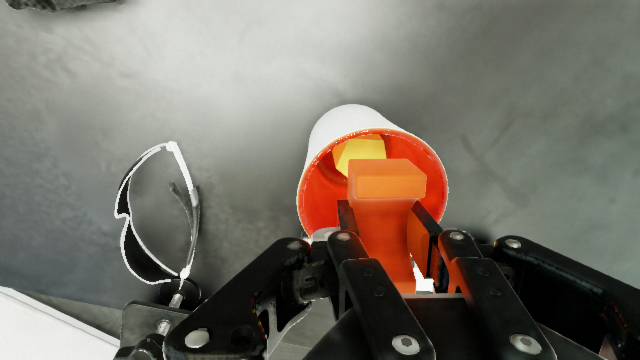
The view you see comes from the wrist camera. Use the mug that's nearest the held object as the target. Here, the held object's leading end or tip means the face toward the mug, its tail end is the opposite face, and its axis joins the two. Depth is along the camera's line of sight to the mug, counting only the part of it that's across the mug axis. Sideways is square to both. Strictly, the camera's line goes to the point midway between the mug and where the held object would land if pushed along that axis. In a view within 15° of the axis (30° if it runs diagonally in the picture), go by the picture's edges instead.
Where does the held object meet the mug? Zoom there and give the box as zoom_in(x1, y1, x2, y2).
zoom_in(190, 40, 510, 360)
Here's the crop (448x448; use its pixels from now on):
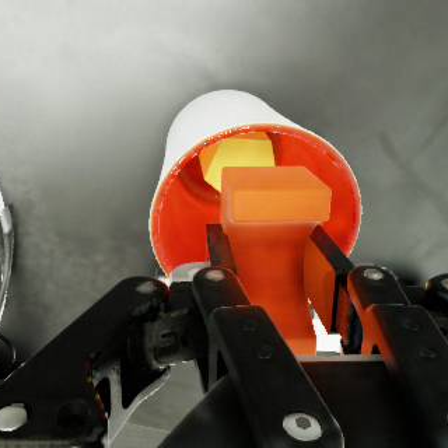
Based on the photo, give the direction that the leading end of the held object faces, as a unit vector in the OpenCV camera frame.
[-0.03, -0.29, 0.96]
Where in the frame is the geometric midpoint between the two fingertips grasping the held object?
[260, 248]
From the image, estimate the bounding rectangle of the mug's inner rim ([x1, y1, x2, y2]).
[158, 131, 354, 308]
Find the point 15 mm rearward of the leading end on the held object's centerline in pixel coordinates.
[267, 262]
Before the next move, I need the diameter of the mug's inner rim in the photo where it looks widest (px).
199 px
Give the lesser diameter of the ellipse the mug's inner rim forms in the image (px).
173 px
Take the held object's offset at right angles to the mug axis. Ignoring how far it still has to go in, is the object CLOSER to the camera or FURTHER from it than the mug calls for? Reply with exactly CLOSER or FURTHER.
CLOSER
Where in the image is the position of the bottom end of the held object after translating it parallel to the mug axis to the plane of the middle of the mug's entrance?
[248, 216]
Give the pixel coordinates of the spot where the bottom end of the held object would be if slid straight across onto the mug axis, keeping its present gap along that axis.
[268, 257]
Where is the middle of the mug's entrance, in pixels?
[256, 227]
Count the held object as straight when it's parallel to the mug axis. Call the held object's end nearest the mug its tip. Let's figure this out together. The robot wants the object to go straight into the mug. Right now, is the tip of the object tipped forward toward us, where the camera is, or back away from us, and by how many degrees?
Back away from us, 6 degrees.
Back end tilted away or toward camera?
toward
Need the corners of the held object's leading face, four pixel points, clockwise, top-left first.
[221, 165], [305, 165], [293, 317], [217, 318]
